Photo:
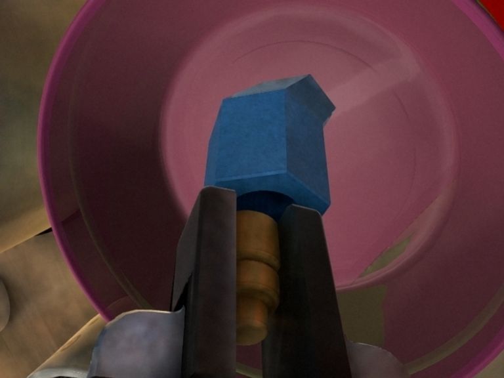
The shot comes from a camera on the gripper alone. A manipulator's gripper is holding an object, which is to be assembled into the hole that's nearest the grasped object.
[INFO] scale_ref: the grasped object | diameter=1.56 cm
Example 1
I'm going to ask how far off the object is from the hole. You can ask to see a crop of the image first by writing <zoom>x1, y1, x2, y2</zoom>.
<zoom>90, 118, 350, 378</zoom>
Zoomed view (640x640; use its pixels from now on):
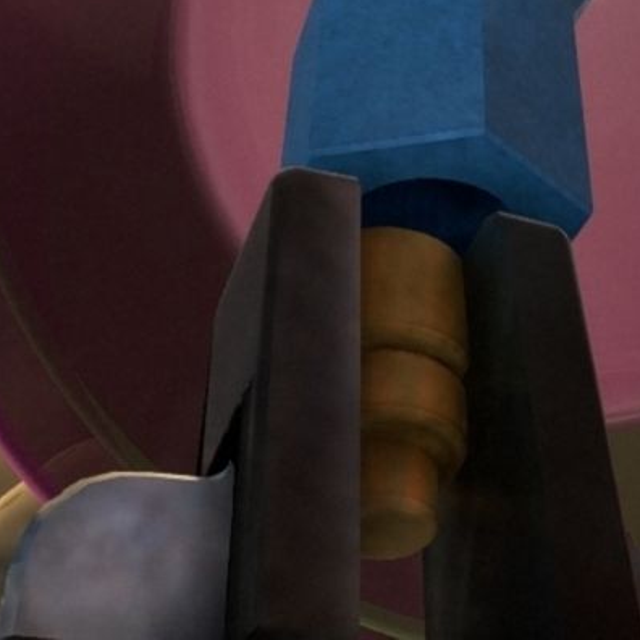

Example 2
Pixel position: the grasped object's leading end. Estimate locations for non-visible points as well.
(383, 284)

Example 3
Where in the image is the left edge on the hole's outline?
(336, 233)

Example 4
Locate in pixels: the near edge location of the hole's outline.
(430, 178)

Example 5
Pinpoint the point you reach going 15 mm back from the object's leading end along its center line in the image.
(382, 428)

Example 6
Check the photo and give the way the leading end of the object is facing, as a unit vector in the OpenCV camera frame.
[-0.01, -0.68, 0.73]

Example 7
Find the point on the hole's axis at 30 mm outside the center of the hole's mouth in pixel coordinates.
(424, 560)

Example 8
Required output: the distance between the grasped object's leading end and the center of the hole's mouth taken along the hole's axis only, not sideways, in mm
5

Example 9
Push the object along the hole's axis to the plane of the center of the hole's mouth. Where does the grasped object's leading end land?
(385, 234)

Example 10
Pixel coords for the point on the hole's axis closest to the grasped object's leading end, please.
(427, 285)

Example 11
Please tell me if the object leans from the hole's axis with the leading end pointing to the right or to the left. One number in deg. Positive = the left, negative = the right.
1.6

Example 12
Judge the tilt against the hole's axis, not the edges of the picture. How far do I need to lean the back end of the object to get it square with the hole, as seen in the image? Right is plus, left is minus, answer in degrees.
-1.6°

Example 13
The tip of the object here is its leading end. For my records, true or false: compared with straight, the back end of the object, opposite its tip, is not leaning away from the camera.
True

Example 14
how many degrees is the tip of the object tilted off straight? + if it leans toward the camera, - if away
-7.9°

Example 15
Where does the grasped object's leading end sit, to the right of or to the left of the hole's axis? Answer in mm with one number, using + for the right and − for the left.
-4

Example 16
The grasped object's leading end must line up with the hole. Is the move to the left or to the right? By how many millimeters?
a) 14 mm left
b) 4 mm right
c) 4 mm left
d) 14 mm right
b
